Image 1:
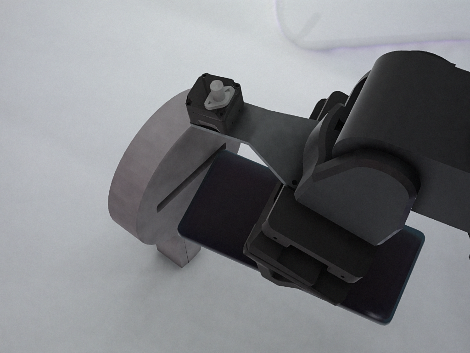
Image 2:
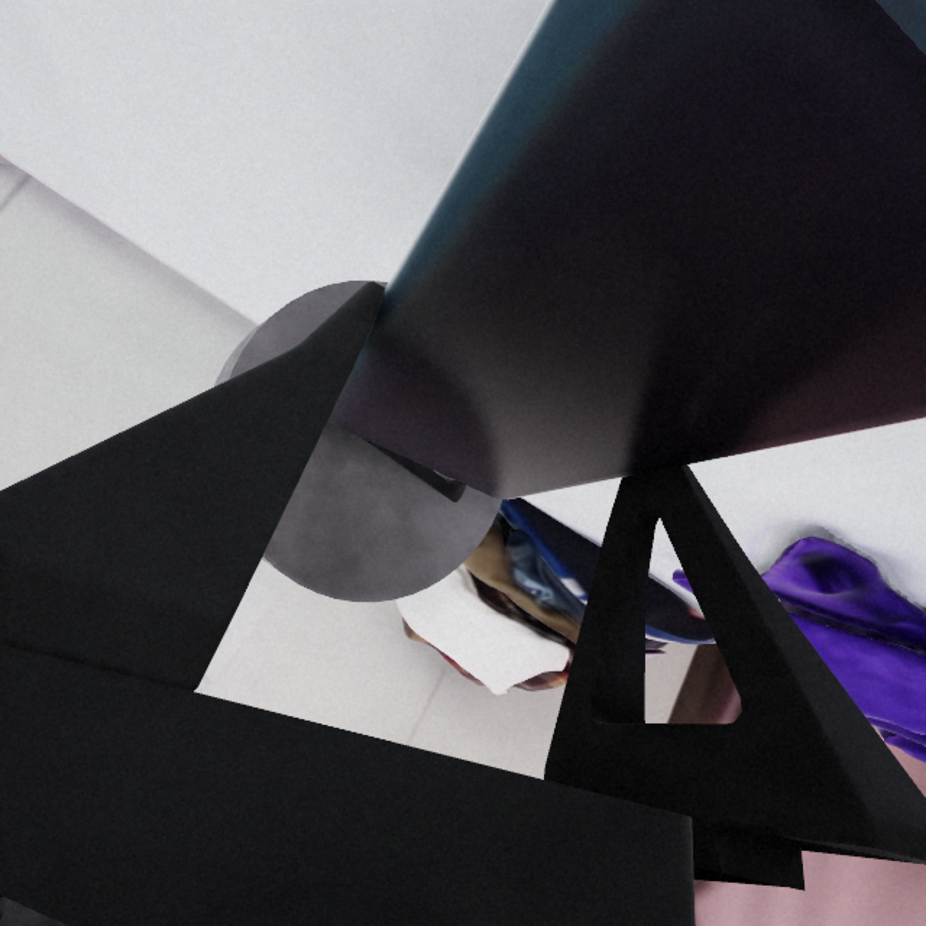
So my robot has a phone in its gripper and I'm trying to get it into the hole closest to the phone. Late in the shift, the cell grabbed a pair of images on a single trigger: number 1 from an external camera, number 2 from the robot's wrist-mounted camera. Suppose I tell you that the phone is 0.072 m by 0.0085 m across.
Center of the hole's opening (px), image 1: [192, 177]
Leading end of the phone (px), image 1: [197, 190]
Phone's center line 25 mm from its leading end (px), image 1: [231, 204]
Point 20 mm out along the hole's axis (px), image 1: [214, 192]
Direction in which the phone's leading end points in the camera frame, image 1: [-0.91, -0.38, 0.18]
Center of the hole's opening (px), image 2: [391, 443]
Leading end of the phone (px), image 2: [418, 452]
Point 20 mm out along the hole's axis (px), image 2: [420, 442]
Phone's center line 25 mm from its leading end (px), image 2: [444, 437]
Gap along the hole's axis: 10.2 mm
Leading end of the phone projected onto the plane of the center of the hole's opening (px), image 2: [403, 451]
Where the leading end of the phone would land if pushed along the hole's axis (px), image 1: [186, 182]
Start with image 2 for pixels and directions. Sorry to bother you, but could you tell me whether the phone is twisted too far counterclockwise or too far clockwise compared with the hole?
Counterclockwise
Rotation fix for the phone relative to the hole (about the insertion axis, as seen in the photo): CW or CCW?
CW
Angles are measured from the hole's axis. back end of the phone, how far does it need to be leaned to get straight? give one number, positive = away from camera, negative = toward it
+11°
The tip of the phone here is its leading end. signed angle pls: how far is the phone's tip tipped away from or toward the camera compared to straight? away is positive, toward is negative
+11°
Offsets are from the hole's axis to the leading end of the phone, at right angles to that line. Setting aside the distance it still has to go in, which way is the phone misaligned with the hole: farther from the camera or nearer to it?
Farther
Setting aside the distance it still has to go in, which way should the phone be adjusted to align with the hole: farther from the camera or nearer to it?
Nearer
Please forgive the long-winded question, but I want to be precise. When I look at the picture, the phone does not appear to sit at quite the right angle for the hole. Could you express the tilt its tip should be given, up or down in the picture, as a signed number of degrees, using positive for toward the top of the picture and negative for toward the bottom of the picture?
+11°
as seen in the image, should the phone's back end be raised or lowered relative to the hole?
it should be lowered.
